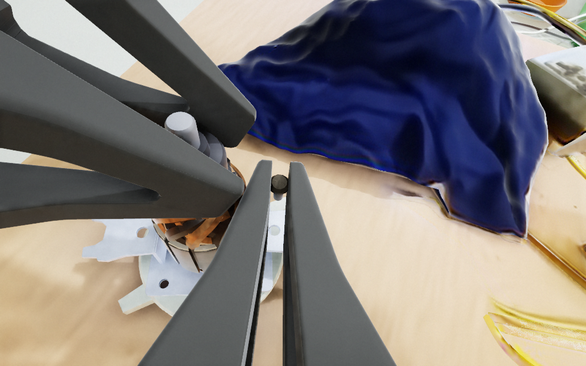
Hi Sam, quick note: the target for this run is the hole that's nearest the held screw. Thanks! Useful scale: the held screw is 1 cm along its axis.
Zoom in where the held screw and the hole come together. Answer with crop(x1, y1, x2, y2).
crop(230, 150, 340, 260)
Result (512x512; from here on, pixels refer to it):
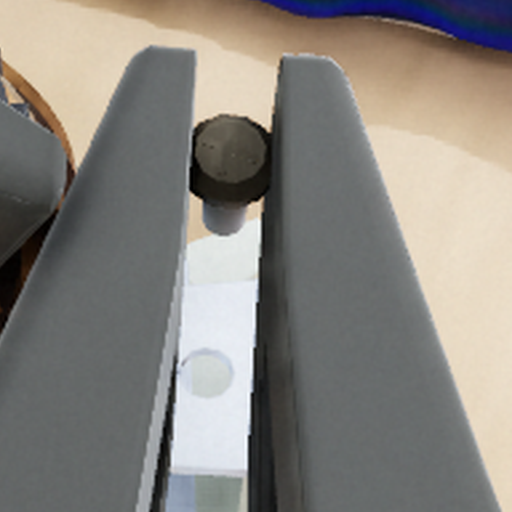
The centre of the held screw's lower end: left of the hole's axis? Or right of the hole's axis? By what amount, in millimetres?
left, 0.4 mm
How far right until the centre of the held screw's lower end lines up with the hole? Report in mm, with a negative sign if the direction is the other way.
+0.4
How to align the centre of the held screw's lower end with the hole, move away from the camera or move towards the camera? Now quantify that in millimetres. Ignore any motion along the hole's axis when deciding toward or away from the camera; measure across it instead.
away, 1.7 mm
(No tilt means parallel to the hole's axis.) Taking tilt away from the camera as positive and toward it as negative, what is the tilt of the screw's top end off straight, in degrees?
-7°
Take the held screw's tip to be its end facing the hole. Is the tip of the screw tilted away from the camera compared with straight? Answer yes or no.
yes
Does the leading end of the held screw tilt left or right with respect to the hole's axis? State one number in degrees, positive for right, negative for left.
+1
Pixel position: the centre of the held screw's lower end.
[223, 219]
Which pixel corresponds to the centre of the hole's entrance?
[206, 372]
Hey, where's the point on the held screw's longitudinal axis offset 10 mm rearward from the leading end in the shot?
[230, 149]
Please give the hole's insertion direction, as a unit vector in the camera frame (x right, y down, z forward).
[-0.11, 0.53, 0.84]
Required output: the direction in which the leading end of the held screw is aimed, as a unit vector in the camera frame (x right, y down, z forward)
[-0.08, 0.43, 0.90]
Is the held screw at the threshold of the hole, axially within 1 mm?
no
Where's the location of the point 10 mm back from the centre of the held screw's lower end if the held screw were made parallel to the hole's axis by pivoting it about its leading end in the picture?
[236, 131]
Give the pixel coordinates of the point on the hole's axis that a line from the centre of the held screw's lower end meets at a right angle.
[232, 197]
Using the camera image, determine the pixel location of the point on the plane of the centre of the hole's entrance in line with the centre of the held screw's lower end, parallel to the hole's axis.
[198, 391]
